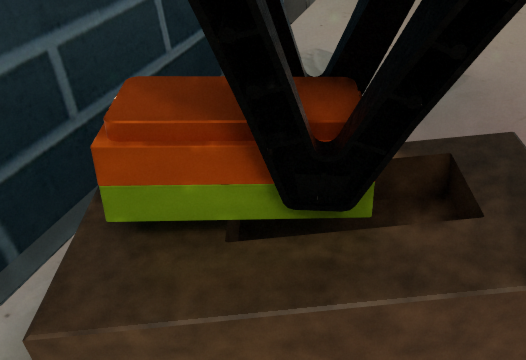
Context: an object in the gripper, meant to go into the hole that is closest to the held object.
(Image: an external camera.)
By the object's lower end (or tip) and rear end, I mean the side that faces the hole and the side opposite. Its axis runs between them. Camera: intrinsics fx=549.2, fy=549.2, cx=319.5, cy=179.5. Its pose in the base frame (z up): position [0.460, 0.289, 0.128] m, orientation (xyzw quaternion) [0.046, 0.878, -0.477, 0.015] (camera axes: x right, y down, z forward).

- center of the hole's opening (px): (348, 193)
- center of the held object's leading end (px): (244, 184)
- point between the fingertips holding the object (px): (313, 167)
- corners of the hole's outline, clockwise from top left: (233, 173), (450, 152), (485, 217), (224, 242)
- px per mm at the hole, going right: 3.7
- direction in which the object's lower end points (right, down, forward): [-0.03, 0.84, 0.54]
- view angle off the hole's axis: 55.4 degrees
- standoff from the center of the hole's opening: 5.7 mm
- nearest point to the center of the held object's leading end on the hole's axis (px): (347, 175)
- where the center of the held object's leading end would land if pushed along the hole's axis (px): (247, 202)
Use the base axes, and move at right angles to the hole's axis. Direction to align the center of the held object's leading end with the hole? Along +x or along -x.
-x
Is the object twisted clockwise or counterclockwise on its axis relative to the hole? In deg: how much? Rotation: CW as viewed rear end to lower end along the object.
0.3 degrees counterclockwise
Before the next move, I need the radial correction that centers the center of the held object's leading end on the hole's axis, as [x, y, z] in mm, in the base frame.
[-27.1, 0.2, 0.0]
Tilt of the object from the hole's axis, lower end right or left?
left
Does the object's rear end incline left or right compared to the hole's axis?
right
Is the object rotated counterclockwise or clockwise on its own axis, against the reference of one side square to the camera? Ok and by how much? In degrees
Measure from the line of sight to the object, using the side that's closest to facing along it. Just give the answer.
4.1 degrees clockwise
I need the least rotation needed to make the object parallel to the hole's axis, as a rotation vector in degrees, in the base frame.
[0, 6, 0]
